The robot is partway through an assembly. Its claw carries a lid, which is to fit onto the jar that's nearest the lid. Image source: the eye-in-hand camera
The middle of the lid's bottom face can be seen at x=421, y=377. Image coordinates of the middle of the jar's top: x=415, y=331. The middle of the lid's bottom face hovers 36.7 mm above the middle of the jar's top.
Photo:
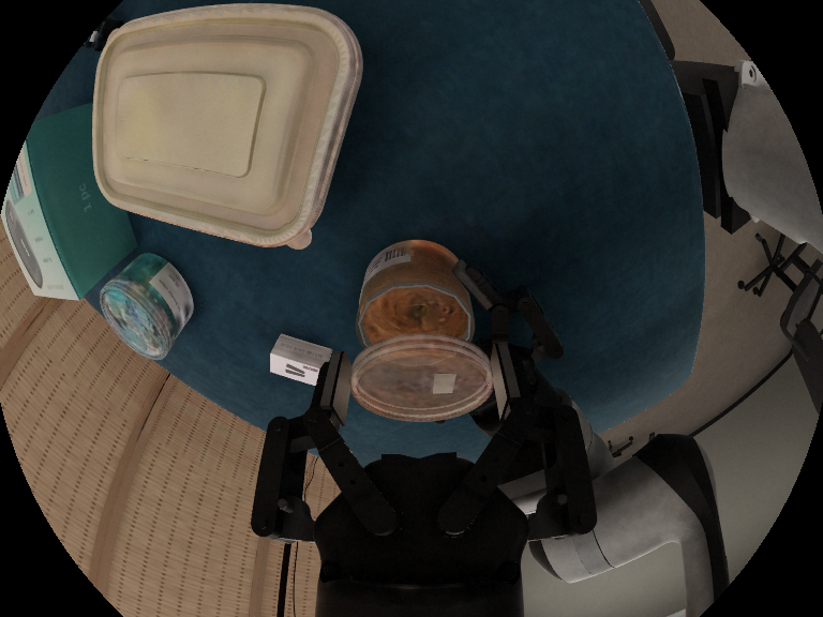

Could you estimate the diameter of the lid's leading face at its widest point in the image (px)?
140
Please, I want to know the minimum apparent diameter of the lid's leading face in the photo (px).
75
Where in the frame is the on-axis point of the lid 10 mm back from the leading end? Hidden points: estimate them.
x=421, y=391
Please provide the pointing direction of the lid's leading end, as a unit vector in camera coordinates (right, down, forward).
[0.01, -0.70, 0.71]
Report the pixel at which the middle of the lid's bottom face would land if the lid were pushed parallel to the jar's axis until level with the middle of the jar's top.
x=420, y=336
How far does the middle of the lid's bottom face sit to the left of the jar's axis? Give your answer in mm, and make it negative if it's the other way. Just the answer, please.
-4
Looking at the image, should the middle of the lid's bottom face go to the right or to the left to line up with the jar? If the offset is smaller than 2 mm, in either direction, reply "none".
Left
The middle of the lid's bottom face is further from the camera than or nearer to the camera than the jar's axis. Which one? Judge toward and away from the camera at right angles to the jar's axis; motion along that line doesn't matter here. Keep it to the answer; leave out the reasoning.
Further
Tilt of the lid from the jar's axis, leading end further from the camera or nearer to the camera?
Nearer
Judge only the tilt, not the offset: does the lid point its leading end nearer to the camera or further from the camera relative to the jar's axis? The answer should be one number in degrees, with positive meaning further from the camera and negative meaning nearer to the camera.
-5
